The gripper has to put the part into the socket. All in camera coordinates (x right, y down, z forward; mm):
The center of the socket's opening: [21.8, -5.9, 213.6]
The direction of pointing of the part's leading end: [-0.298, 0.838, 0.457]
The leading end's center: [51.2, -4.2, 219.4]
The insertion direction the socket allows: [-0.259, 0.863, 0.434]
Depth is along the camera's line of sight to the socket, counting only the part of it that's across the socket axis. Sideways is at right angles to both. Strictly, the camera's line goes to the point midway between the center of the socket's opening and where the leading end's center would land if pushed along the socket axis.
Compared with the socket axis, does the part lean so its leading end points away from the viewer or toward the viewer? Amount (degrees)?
away, 1.1°

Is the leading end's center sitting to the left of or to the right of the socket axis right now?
right

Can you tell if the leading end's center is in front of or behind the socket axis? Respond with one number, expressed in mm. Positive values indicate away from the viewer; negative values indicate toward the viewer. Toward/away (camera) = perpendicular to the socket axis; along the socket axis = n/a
12.8

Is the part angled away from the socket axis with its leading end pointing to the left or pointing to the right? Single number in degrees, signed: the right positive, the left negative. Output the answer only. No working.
-2.8
